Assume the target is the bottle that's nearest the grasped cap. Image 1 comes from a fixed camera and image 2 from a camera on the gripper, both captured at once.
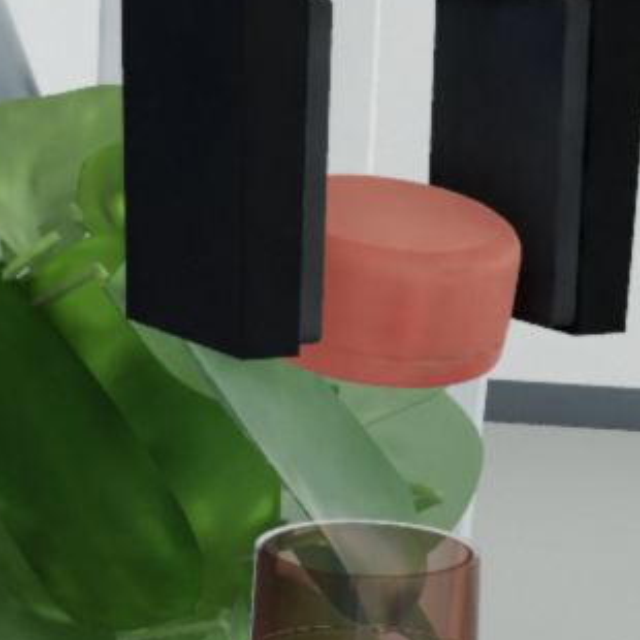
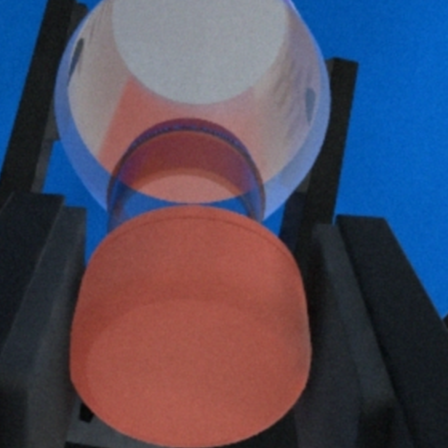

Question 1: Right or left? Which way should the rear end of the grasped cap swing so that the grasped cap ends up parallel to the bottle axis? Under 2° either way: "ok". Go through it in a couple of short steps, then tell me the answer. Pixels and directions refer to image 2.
Leading end at (193, 289)
10 mm back along its center line: (190, 344)
If it were straight, that would be at (192, 332)
The difference has a component of 1.1 px left
At about 8.02 px/mm, that's 1.1 / 8.02 = 0.1 mm
Its rear end leans asin(0.1 / 10) = 1° that way, so its leading end points right
=> ok

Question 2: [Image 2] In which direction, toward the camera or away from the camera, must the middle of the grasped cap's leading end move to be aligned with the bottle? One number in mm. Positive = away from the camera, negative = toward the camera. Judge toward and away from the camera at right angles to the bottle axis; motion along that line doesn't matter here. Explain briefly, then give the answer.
Image 2: leading end at (193, 289), bottle at (183, 238)
Image 1: leading end at (370, 337), bottle at (368, 547)
Let g be the gap along the axis, d the offset away from image 2's camera, and s the offset to the right in image 2
s ≈ 1.8 mm
In image 2 it looks 6.8 mm out along the axis: 0.47 g + 0.88 d - 0.01 s = 6.8
In image 1 it looks 23.4 mm out along the axis: 0.97 g - 0.22 d + 0.14 s = 23.4
Solving: g = 22.9 mm, d = -4.5 mm
=> 4.5

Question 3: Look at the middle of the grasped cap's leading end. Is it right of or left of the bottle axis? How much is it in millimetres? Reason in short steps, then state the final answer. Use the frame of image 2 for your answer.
Leading end at (193, 289), bottle at (183, 238)
Gap along the axis ≈ 23.0 mm
Pushed straight on, it lands at (195, 214)
Its miss has a component of 11.0 px right
Scale that way ≈ 6.15 px/mm
Offset = 11.0 / 6.15 = 1.8 mm
=> Right, 1.8 mm

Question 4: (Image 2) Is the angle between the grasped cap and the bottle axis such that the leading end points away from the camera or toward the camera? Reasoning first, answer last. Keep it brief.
If it were straight, the grasped cap would be seen about 31° from end-on
It's seen about 43° from end-on
Its rear end leans 43 - 31 = 12° away from the camera, so its leading end points toward the camera
=> Toward

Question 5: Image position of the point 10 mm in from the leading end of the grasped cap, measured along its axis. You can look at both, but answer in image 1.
(383, 254)

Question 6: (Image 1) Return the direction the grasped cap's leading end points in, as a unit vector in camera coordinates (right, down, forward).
[-0.13, 0.92, 0.37]

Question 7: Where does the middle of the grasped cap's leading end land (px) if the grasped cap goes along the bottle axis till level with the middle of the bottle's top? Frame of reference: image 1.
(360, 536)
